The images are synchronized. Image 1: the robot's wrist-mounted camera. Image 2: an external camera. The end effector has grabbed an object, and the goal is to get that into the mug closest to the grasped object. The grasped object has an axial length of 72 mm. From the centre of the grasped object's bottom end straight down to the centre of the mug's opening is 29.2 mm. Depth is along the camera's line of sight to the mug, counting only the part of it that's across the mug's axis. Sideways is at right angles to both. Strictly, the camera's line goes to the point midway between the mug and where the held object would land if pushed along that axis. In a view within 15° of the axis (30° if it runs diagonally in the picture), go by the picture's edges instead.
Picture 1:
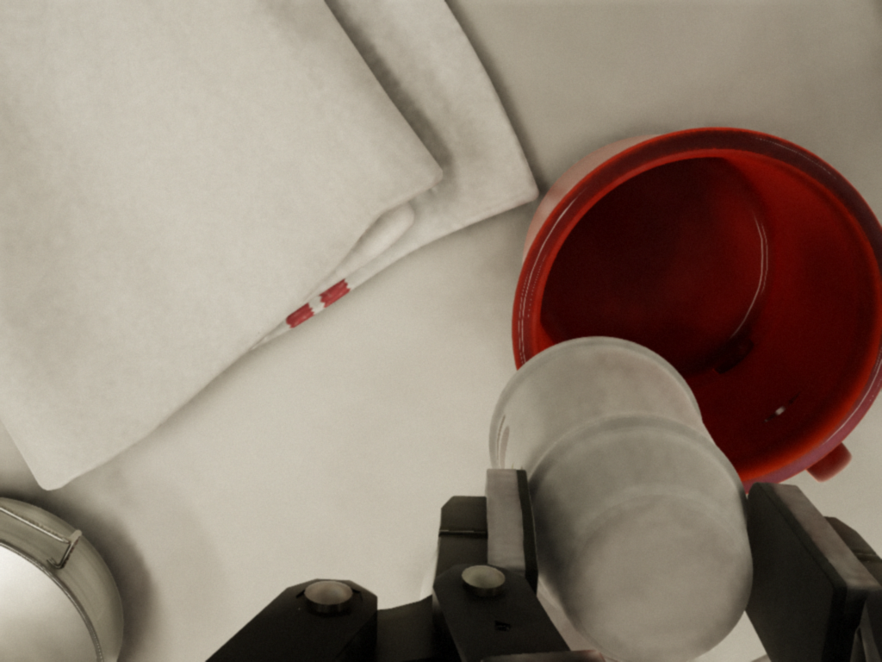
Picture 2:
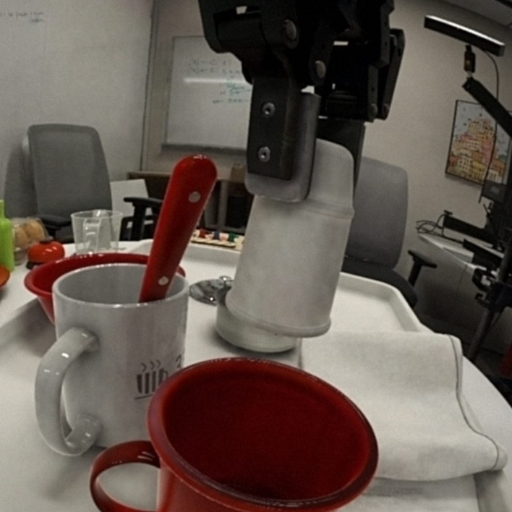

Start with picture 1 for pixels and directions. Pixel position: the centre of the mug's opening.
[703, 324]

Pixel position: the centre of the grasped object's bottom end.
[594, 439]

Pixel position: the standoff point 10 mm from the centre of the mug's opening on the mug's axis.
[713, 335]

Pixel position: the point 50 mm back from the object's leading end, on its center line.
[634, 529]

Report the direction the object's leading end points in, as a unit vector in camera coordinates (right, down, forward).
[0.02, -0.19, 0.98]

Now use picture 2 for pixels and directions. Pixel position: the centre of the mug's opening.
[268, 415]

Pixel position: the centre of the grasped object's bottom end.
[278, 311]

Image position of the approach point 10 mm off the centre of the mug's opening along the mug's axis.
[274, 394]

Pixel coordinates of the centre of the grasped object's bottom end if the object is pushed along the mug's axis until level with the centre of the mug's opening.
[266, 370]

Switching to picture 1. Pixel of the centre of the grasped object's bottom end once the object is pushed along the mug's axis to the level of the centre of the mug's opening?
[579, 397]

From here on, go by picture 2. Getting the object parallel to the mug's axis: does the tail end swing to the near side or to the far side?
Far side

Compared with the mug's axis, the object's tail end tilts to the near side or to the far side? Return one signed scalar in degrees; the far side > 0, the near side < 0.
-2

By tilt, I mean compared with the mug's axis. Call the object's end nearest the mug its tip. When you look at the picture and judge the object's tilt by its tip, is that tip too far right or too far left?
The tip is too far left.

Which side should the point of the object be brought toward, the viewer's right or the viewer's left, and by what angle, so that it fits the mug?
The viewer's right, 3°

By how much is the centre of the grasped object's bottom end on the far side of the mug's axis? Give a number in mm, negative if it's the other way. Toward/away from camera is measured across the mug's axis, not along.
34

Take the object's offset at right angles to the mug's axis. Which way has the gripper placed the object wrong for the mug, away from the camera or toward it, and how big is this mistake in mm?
Away from the camera, 34 mm.

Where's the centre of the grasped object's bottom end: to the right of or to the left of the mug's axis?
Left

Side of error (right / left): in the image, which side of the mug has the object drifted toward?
Left
